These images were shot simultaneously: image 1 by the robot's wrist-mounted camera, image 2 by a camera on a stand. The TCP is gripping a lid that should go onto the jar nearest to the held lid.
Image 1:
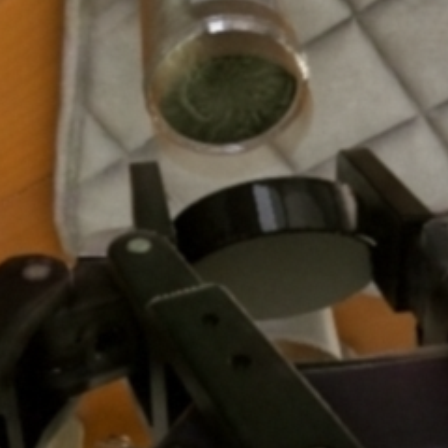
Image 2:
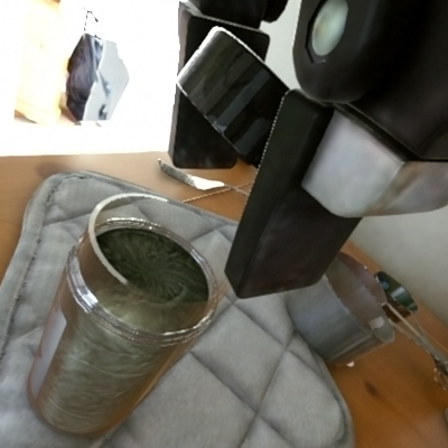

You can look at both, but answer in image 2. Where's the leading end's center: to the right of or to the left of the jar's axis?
right
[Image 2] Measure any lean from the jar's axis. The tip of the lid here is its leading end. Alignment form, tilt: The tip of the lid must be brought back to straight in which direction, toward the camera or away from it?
The tip must be brought back 12° away from the camera.
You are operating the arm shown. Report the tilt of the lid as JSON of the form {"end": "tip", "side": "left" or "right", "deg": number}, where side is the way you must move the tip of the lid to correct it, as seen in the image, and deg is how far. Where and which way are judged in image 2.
{"end": "tip", "side": "right", "deg": 10}
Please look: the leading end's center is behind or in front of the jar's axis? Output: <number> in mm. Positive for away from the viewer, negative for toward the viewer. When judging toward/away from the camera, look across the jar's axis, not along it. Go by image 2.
8.8
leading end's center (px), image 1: [263, 230]
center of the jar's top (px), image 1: [231, 119]
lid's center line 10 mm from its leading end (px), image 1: [273, 272]
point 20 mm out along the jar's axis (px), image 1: [242, 172]
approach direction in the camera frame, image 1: [0.03, -0.59, 0.80]
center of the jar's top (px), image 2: [169, 243]
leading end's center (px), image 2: [251, 153]
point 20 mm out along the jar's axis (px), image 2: [205, 183]
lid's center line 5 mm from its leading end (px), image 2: [266, 137]
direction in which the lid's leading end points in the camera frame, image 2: [-0.68, 0.66, 0.34]
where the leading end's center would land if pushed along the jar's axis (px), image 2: [196, 237]
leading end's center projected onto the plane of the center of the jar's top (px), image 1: [245, 147]
